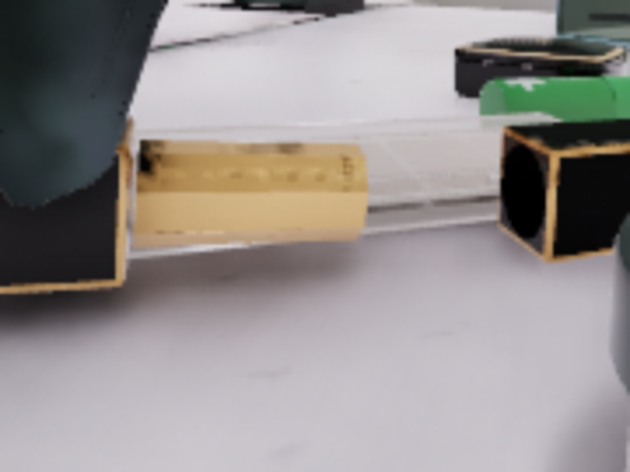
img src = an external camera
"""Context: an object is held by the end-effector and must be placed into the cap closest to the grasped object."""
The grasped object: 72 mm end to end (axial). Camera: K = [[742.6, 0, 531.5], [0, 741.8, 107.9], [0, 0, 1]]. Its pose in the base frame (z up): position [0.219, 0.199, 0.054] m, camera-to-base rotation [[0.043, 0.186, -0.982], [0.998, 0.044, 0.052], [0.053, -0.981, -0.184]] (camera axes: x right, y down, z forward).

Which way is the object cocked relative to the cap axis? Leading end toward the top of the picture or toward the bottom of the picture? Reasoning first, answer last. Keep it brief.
Leading end at [356, 191]
30 mm back along its center line: [174, 192]
If it were straight, that would be at [174, 208]
The difference has a component of 15.4 px toward the top of the picture
At about 6.1 px/mm, that's 15.4 / 6.1 = 2.5 mm
Its rear end leans asin(2.5 / 30) = 5° that way, so its leading end points toward the bottom of the picture
Answer: down

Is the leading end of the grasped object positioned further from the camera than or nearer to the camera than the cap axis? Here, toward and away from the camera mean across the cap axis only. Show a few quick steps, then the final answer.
Leading end at [356, 191], cap at [522, 191]
Gap along the axis ≈ 31.1 mm
Pushed straight in, it lands at [509, 177]
Its miss has a component of 11.8 px further from the camera
Scale that way ≈ 2.22 px/mm
Offset = 11.8 / 2.22 = 5.3 mm
Answer: further

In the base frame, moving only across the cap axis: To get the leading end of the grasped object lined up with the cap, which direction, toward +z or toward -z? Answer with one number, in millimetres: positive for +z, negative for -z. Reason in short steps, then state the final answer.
Move toward the bottom of the picture ≈ 3.1 mm, along [0.29, 0.13, -0.95]
Move further from the camera ≈ -5.3 mm, along [-0.86, -0.41, -0.32]
z: 3.1 × -0.95 + -5.3 × -0.32 = -1.2 mm
Answer: -1.2

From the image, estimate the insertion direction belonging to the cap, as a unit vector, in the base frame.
[-0.43, 0.90, 0.00]

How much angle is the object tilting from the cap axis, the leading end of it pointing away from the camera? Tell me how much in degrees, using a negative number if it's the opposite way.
-1

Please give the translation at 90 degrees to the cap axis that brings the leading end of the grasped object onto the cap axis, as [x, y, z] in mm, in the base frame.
[5.4, 2.6, -1.2]
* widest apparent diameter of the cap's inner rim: 96 px
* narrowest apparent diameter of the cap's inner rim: 43 px
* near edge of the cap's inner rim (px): [545, 189]
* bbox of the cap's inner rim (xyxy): [501, 144, 545, 239]
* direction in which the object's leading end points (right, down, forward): [0.90, 0.04, 0.44]
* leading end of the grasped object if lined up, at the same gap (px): [365, 207]
